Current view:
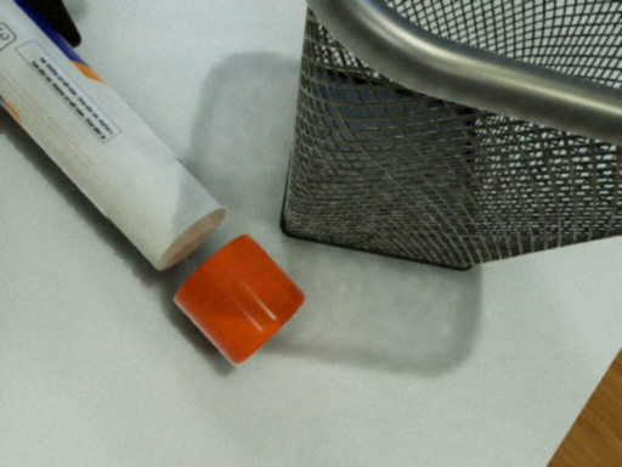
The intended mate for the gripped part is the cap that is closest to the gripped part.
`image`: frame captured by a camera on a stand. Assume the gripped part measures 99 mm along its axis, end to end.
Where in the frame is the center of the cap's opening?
(212, 267)

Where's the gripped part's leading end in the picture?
(192, 239)

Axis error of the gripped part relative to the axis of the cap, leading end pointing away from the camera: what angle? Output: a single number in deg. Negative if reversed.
0

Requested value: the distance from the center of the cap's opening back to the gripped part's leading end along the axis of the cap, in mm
9.3 mm

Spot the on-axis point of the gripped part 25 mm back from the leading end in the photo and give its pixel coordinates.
(132, 176)

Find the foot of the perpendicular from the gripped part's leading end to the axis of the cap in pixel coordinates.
(189, 243)

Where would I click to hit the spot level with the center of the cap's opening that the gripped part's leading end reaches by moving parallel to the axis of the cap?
(214, 263)
